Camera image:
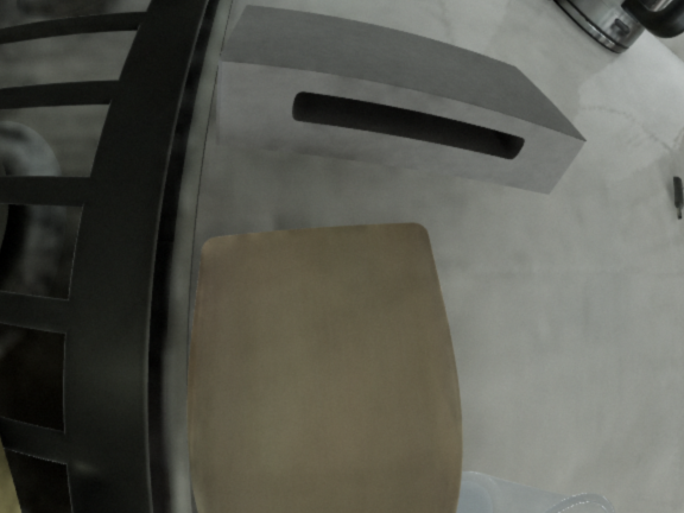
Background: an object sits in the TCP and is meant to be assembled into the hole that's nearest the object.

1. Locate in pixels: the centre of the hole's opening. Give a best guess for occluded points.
[422, 126]

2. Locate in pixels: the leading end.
[313, 228]

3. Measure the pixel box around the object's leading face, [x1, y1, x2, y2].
[211, 218, 416, 238]

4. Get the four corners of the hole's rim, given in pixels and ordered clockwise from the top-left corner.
[295, 90], [527, 139], [514, 160], [290, 120]

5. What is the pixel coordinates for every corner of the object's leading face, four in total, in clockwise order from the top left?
[211, 233], [416, 218], [414, 223], [214, 238]

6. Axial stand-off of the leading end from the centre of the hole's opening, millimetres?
12.4 mm

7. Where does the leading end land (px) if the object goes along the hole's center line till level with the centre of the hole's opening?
[311, 196]

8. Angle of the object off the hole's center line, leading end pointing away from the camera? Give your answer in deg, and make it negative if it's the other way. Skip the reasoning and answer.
-12

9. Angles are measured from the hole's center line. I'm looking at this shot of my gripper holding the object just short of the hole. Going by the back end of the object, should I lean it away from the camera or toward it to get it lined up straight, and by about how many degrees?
Toward the camera, 12°

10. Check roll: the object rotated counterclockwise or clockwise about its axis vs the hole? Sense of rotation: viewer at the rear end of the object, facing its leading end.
Counterclockwise

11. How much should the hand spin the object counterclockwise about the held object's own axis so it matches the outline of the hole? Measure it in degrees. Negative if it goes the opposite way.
-15

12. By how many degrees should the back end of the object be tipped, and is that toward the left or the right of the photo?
3°, toward the right.

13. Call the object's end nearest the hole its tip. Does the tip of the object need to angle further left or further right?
Further left

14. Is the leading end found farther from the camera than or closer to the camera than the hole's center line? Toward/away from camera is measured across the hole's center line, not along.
Farther

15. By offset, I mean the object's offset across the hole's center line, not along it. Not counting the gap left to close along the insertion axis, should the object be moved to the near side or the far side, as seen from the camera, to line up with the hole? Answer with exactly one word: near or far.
near

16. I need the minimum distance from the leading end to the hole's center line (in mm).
36.4 mm
